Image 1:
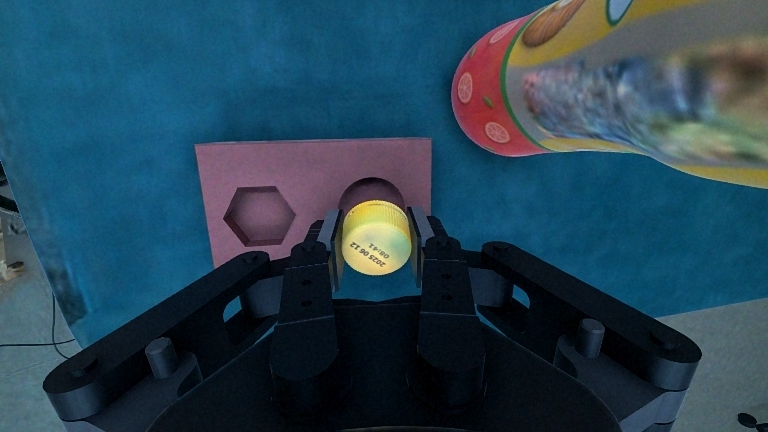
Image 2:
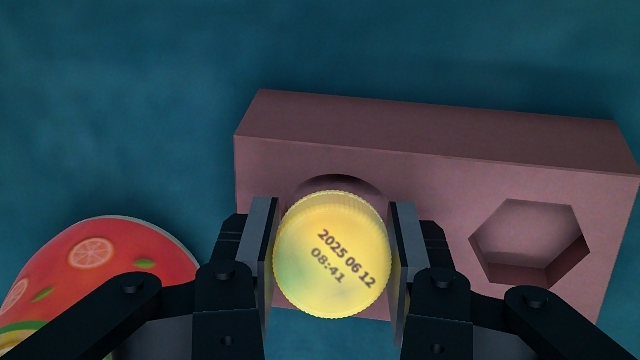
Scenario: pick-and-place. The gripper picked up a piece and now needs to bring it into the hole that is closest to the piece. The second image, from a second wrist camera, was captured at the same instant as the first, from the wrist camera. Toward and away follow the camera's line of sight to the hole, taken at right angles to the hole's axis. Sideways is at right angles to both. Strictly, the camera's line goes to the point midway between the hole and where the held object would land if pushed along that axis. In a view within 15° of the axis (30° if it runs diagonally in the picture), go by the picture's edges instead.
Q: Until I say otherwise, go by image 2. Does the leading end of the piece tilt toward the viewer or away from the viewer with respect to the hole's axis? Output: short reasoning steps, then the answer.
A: If it were straight, the piece would be seen about 37° from end-on
It's seen about 16° from end-on
Its rear end leans 37 - 16 = 21° toward the viewer, so its leading end points away from the viewer
Answer: away

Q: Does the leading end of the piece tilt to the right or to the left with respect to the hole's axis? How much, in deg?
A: 3 degrees left

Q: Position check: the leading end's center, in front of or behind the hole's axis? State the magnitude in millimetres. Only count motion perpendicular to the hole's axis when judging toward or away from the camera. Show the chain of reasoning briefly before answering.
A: Image 2: leading end at (331, 245), hole at (338, 224)
Image 1: leading end at (376, 227), hole at (371, 210)
Let g be the gap along the axis, d the offset away from image 2's camera, and s the offset to the right in image 2
s ≈ -0.5 mm
In image 2 it looks 5.8 mm out along the axis: 0.57 g + 0.82 d = 5.8
In image 1 it looks 8.0 mm out along the axis: 0.26 g - 0.83 d - 0.49 s = 8.0
Solving: g = 16.3 mm, d = -4.2 mm
Answer: 4.2 mm in front

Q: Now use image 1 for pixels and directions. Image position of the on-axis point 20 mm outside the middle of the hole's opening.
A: (376, 221)

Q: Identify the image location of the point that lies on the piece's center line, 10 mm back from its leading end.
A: (376, 241)

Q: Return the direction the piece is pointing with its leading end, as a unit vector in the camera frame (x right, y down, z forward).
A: [-0.04, -0.57, 0.82]

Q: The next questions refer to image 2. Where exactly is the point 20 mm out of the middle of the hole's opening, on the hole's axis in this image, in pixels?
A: (329, 265)

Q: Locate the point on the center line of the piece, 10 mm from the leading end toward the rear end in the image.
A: (331, 255)

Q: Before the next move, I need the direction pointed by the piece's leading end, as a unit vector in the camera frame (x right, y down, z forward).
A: [0.02, -0.18, 0.98]

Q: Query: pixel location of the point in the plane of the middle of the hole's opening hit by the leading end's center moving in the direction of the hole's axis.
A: (339, 212)

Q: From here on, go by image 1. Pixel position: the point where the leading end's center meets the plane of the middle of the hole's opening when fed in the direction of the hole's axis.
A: (372, 219)

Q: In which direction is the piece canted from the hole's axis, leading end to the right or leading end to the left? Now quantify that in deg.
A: 13 degrees right

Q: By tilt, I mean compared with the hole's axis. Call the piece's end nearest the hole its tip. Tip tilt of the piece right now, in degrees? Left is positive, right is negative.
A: -13°

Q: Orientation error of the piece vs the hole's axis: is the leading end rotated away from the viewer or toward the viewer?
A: toward
